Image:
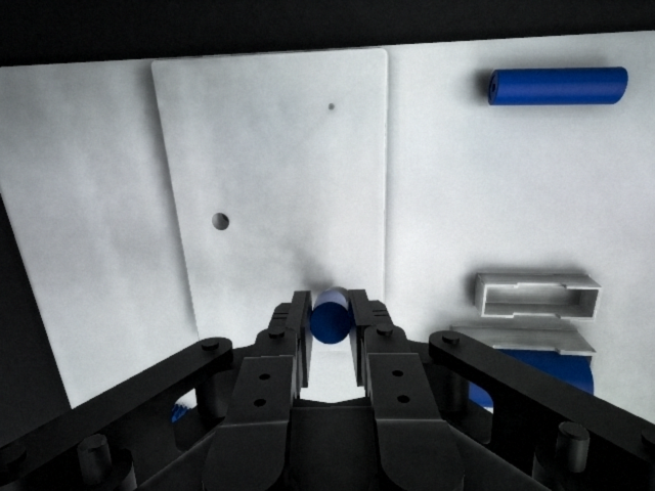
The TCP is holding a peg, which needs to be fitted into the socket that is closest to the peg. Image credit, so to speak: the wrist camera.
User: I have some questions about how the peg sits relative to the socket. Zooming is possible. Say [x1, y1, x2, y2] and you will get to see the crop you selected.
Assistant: [240, 220, 410, 390]
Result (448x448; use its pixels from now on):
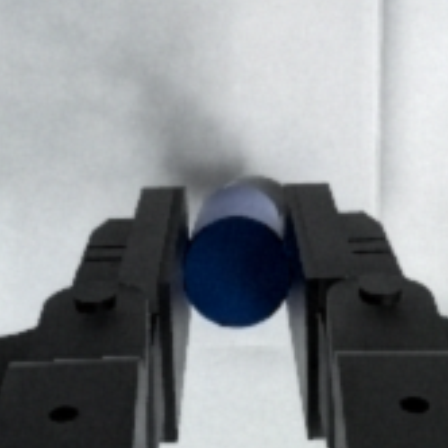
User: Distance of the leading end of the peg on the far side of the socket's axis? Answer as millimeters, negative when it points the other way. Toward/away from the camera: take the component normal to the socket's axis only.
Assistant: -1
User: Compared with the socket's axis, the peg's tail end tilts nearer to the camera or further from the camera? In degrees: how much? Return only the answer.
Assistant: nearer, 22°
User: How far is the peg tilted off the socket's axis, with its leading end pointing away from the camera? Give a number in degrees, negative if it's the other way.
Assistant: 22
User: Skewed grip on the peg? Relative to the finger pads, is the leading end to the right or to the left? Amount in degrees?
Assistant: 0°
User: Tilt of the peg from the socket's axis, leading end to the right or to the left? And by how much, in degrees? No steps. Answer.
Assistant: left, 2°
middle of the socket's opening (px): (255, 214)
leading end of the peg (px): (238, 226)
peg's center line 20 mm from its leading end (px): (237, 242)
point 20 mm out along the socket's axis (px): (245, 267)
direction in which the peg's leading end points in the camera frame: [0.01, 0.03, 1.00]
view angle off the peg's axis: 8°
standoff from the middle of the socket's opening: 8 mm
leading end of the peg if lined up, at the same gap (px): (251, 234)
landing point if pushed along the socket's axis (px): (242, 206)
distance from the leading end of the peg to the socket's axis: 3 mm
